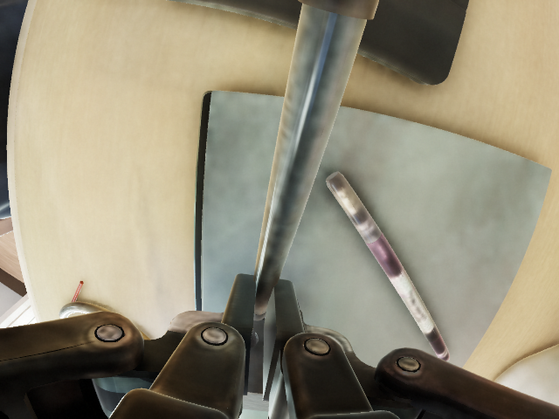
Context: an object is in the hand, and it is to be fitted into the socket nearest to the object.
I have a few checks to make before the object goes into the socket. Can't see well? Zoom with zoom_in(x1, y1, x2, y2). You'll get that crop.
zoom_in(160, 250, 290, 380)
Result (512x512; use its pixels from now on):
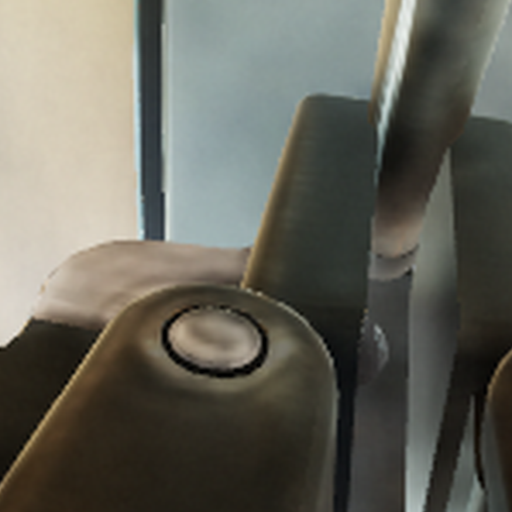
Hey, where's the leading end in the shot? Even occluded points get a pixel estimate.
[381, 248]
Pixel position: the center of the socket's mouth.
[344, 350]
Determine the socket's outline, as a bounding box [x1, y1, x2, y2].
[300, 313, 388, 388]
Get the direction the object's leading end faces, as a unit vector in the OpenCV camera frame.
[-0.14, 0.60, 0.79]
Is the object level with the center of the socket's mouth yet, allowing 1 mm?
no
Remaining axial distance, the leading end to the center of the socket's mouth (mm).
18.7 mm
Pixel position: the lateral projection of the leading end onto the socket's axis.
[333, 271]
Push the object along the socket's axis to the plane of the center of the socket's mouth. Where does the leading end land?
[387, 329]
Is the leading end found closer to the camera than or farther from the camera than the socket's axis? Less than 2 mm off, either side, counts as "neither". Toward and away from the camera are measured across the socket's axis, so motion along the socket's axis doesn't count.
farther
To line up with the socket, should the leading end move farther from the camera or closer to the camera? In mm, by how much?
closer, 2.6 mm
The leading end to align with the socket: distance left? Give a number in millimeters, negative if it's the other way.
+5.5
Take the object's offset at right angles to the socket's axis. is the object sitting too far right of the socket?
yes
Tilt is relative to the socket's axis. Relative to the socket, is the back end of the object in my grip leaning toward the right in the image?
Yes
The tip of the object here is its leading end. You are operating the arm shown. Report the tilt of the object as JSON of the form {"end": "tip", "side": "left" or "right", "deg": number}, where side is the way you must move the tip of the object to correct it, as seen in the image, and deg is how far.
{"end": "tip", "side": "right", "deg": 4}
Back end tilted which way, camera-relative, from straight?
Toward the camera.
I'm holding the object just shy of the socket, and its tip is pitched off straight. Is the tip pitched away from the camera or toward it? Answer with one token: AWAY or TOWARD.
AWAY
